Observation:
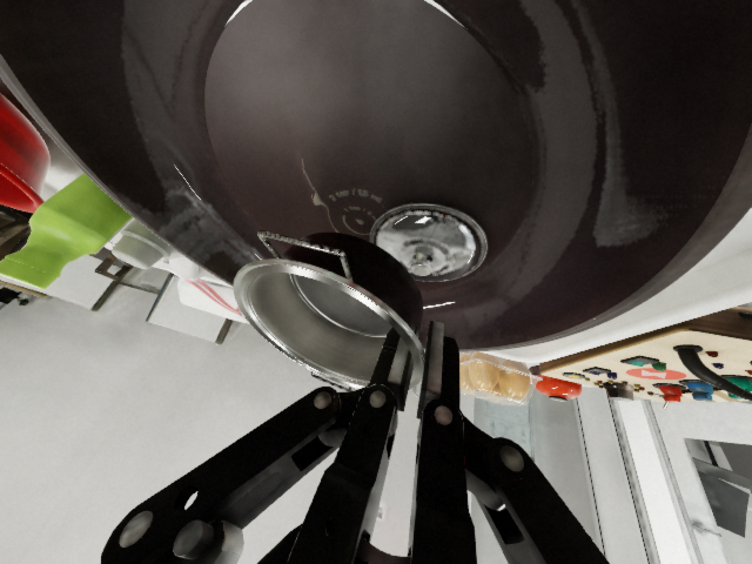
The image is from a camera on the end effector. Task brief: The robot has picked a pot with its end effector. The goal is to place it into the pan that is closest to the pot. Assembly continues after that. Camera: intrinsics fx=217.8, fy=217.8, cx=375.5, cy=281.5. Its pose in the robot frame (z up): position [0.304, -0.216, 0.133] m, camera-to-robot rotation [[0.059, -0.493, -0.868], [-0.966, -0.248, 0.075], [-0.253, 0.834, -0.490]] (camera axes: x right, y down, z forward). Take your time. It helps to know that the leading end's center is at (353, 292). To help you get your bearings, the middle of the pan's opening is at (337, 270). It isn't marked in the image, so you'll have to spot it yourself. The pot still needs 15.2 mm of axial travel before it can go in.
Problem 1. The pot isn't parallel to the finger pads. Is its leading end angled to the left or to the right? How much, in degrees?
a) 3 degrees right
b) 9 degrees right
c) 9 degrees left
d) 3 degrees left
a
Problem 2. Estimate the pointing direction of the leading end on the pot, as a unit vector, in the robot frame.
[-0.24, -0.11, -0.96]
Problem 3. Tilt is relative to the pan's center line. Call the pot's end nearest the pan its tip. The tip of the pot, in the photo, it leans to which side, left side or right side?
right
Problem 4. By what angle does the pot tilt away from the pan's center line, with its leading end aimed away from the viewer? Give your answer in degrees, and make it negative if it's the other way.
+12
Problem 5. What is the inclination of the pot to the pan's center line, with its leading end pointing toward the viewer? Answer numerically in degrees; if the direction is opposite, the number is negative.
-12
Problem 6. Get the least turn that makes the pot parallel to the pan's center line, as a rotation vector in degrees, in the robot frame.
[6, -14, 0]
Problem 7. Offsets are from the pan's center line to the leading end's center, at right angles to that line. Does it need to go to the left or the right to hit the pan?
left
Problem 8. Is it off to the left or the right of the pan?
right
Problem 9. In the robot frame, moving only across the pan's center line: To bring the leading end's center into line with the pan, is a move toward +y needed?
Yes
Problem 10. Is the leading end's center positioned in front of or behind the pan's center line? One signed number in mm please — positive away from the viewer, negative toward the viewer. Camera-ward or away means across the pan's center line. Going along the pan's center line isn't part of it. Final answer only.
-9
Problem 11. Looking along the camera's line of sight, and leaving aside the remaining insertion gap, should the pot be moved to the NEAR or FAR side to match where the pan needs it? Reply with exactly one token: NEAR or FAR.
FAR
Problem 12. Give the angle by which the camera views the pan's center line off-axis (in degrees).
61
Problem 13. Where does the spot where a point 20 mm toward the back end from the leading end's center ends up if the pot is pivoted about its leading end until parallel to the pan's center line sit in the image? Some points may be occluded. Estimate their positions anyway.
(342, 322)
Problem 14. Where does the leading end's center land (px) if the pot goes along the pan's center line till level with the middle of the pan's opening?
(360, 272)
